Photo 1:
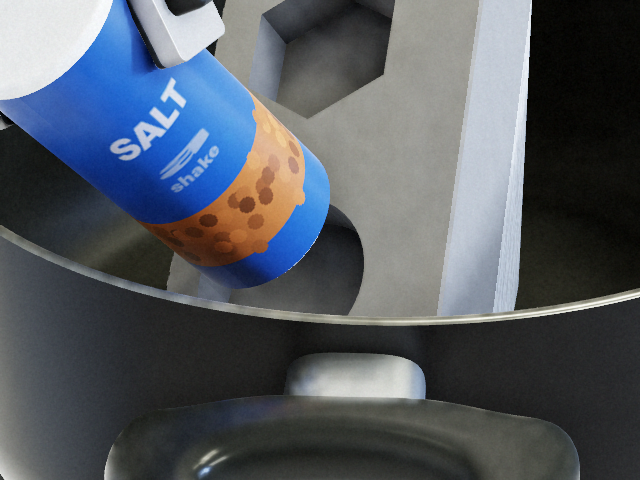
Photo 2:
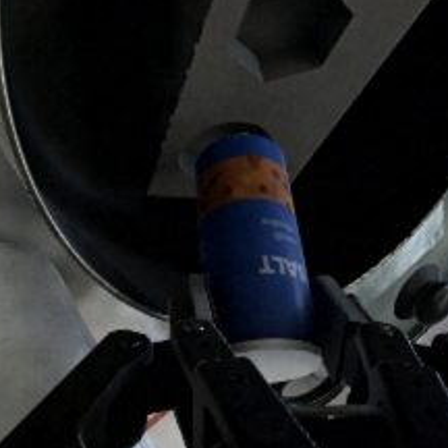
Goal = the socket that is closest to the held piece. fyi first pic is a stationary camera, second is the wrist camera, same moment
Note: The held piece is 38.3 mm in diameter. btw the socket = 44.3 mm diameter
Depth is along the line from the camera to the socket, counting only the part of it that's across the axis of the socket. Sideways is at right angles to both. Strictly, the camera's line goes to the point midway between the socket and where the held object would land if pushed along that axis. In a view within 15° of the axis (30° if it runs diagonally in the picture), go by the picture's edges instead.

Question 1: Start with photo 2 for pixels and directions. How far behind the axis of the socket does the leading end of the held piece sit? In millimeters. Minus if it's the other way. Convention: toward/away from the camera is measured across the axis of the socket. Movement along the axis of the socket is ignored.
-8.8
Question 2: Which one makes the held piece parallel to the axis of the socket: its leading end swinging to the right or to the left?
Left
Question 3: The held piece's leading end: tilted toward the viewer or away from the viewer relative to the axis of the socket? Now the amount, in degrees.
5° away
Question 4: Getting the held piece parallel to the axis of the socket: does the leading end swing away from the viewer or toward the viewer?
Toward
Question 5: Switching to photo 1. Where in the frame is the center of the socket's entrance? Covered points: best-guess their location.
(279, 279)
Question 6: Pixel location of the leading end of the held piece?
(261, 217)
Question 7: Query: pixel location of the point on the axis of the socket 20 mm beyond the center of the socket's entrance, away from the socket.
(241, 243)
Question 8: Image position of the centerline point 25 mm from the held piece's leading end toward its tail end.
(203, 165)
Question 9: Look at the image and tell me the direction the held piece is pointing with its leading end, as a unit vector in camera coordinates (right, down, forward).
[0.50, 0.46, 0.74]
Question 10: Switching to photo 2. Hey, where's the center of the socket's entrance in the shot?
(226, 155)
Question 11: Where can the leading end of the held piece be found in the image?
(239, 164)
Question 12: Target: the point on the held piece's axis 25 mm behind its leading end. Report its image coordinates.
(244, 211)
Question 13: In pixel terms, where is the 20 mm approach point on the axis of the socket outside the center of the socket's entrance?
(233, 190)
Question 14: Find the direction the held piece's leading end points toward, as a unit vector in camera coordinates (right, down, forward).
[-0.02, -0.83, 0.55]
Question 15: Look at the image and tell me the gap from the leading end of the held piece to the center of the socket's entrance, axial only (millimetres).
13.4
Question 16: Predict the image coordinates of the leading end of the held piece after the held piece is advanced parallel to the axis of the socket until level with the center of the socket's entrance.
(233, 141)
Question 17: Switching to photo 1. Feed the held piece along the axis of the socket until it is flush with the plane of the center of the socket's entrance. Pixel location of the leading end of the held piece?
(285, 241)
